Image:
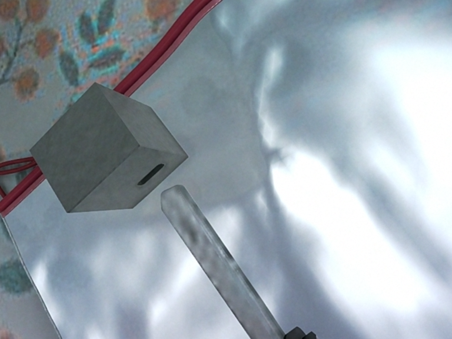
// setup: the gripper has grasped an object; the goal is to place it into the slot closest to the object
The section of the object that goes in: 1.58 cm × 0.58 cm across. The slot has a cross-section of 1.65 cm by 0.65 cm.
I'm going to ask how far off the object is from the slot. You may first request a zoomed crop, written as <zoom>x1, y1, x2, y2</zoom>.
<zoom>100, 130, 270, 300</zoom>
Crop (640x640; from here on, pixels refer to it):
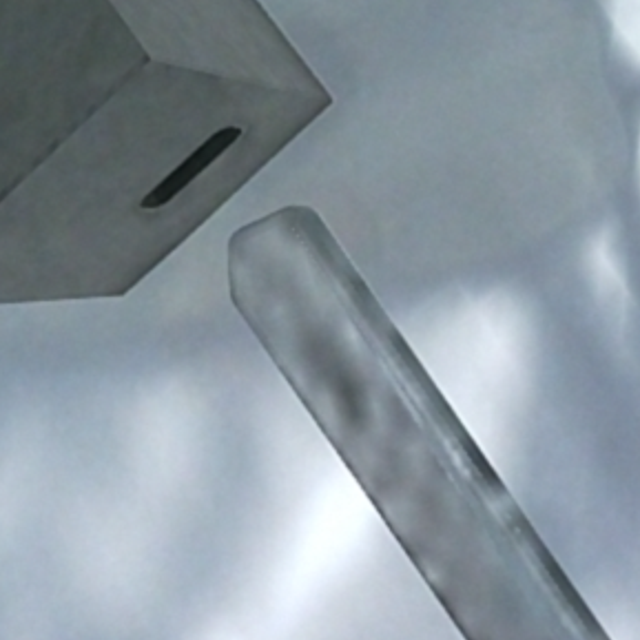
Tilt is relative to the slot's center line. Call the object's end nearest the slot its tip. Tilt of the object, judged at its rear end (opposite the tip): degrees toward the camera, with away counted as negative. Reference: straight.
-2°
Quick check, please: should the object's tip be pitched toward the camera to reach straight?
No
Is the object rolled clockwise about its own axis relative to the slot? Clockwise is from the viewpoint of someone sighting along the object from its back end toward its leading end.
no
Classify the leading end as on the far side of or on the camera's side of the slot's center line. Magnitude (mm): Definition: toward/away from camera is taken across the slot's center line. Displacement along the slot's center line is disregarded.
camera's side, 1.8 mm
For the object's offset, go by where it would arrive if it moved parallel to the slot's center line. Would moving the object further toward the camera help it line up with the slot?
No
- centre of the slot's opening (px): x=191, y=168
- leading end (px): x=248, y=223
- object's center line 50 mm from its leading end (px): x=478, y=552
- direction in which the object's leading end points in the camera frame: [-0.59, -0.78, 0.23]
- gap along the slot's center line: 11.3 mm
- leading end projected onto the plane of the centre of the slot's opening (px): x=200, y=155
